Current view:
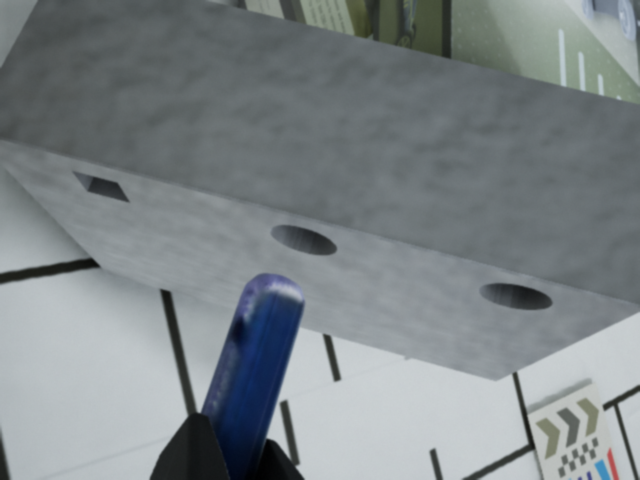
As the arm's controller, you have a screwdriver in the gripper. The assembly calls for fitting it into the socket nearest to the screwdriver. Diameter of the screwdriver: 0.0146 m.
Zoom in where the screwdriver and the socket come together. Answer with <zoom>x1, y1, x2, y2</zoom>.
<zoom>70, 90, 460, 480</zoom>
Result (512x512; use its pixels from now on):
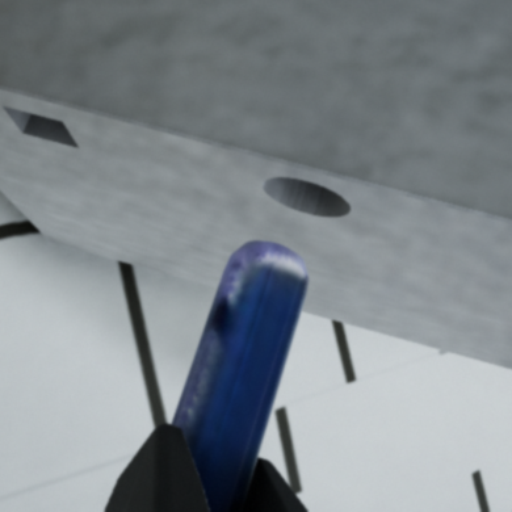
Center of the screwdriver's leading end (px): [276, 248]
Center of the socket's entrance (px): [306, 198]
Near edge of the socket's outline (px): [311, 182]
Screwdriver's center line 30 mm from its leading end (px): [221, 419]
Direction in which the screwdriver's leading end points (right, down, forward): [0.26, -0.87, 0.42]

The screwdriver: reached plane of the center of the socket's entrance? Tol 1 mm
No
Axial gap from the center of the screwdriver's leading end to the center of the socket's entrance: 11 mm

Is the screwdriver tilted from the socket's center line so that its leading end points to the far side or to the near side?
Far side

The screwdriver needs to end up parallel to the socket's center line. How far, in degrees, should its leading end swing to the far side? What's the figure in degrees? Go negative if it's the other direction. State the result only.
-4.5
